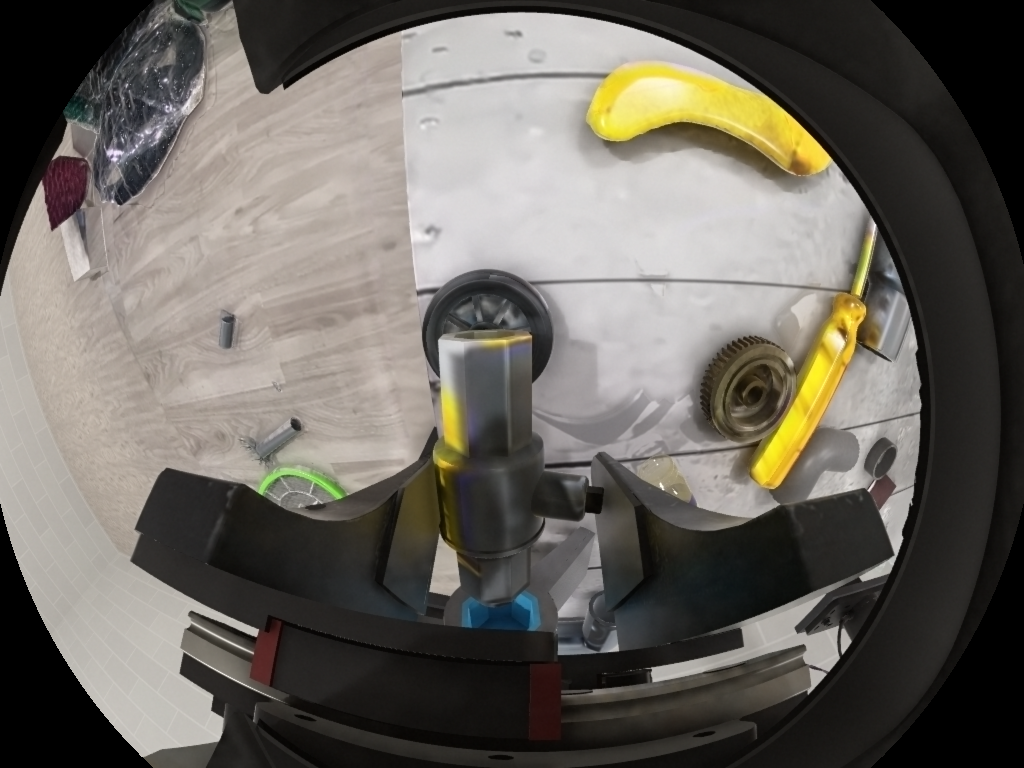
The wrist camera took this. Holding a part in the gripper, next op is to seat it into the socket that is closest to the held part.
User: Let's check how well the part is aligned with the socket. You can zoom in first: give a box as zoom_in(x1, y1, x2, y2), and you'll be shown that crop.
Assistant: zoom_in(260, 340, 630, 710)
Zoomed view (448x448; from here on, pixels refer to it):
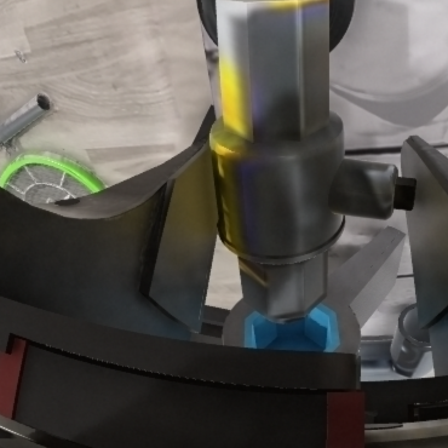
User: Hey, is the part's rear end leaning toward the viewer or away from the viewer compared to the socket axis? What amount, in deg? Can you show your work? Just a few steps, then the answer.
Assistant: If it were straight, the part would be seen about 35° from end-on
It's seen about 44° from end-on
Its rear end leans 44 - 35 = 9° away from the viewer, so its leading end points toward the viewer
Answer: Away, 9°
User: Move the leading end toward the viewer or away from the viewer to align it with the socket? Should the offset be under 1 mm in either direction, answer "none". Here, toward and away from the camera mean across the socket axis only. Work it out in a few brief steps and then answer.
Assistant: Leading end at (285, 302), socket at (291, 332)
Gap along the axis ≈ 18.0 mm
Pushed straight in, it lands at (286, 327)
Its miss has a component of 5.4 px away from the viewer
Scale that way ≈ 1.99 px/mm
Offset = 5.4 / 1.99 = 2.7 mm
Answer: Toward
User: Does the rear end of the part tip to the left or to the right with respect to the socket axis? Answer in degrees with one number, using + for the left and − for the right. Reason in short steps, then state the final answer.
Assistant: Leading end at (285, 302)
50 mm back along its center line: (280, 194)
If it were straight, that would be at (282, 208)
The difference has a component of 2.3 px to the left
At about 3.22 px/mm, that's 2.3 / 3.22 = 0.7 mm
Its rear end leans asin(0.7 / 50) = 1° that way, so its leading end points to the right
Answer: 1
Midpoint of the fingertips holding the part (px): (313, 132)
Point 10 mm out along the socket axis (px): (291, 319)
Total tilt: 9°
